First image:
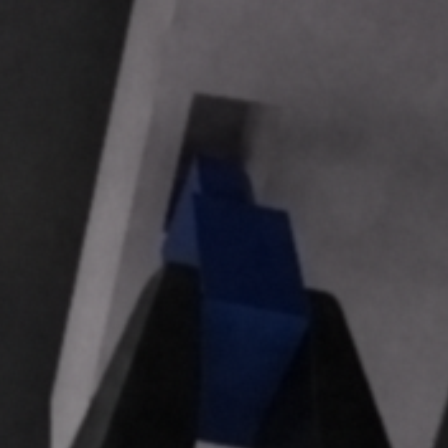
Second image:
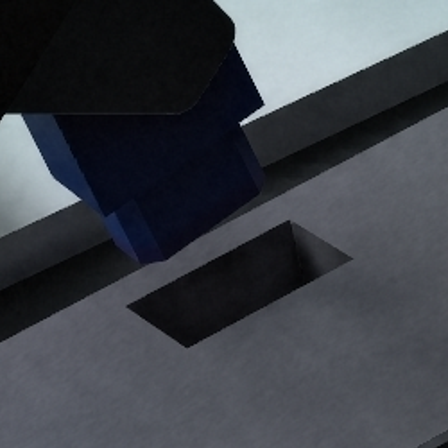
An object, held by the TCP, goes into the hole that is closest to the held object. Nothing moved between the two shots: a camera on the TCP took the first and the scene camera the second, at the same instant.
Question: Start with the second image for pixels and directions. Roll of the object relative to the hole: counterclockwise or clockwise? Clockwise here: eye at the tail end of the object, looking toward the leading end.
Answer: clockwise
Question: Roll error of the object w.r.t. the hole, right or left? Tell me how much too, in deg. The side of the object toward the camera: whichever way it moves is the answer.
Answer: 3.3 degrees left
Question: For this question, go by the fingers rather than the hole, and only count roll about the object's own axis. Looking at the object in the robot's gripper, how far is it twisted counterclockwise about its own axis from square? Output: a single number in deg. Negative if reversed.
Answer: 1.2
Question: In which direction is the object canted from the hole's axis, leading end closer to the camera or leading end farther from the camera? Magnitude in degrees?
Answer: 3.7 degrees farther
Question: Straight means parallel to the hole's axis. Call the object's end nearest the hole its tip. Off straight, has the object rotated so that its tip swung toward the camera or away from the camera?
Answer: Away from the camera
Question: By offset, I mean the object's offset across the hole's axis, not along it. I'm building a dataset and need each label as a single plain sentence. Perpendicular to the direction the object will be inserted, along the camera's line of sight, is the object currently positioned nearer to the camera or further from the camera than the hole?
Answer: It is positioned further from the camera.
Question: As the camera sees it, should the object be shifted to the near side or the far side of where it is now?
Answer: the near side
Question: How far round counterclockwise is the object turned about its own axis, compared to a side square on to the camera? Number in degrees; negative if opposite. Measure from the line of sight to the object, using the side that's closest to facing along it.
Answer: 15.7
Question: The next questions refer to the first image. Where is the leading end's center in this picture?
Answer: (207, 208)
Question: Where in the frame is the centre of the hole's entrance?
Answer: (222, 170)
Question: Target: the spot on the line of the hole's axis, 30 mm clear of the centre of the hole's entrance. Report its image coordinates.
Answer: (266, 304)
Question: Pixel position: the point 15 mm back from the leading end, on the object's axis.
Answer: (218, 295)
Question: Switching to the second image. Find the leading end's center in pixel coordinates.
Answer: (195, 214)
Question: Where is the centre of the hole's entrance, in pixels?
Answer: (239, 282)
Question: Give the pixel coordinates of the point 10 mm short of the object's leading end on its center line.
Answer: (159, 143)
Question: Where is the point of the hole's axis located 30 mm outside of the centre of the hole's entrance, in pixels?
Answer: (179, 44)
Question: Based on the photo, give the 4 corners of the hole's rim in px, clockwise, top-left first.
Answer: (124, 306), (289, 219), (354, 258), (187, 348)
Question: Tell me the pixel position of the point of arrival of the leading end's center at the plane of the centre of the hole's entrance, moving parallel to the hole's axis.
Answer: (211, 279)
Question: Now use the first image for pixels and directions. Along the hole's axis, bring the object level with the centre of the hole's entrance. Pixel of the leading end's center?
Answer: (197, 176)
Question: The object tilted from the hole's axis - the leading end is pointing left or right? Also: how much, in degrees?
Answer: 6.0 degrees right
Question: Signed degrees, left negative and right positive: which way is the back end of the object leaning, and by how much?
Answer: -6.0°
